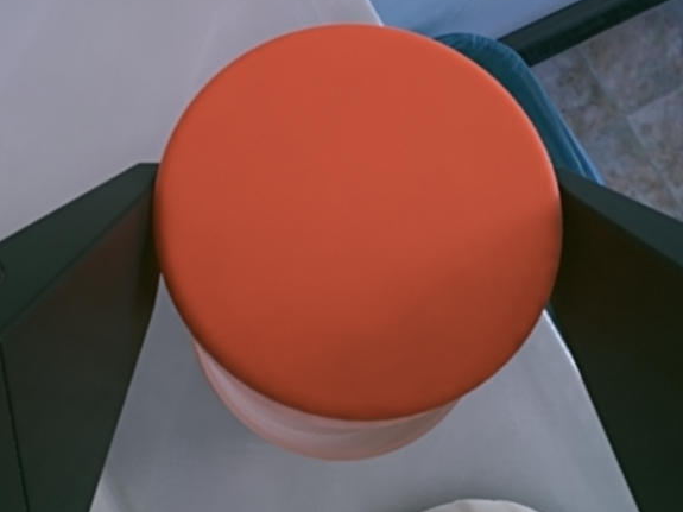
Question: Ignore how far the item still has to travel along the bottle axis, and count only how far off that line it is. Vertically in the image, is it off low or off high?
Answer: High

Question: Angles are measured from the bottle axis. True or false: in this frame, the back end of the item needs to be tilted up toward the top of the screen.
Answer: False

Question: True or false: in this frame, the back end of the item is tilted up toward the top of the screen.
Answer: True

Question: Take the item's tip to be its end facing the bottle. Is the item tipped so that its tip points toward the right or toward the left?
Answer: Its tip points toward the right.
